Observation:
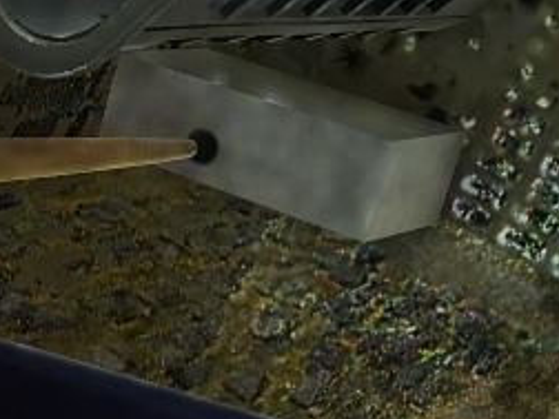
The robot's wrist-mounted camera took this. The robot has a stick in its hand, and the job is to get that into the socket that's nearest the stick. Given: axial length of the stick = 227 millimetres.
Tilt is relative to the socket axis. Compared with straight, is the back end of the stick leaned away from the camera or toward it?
Toward the camera
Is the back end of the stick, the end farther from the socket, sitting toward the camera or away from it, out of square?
Toward the camera
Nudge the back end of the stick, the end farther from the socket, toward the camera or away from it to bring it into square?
Away from it
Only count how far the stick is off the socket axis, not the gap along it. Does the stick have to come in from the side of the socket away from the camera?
Yes
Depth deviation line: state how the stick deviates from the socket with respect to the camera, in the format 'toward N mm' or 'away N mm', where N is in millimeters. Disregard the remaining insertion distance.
away 2.1 mm
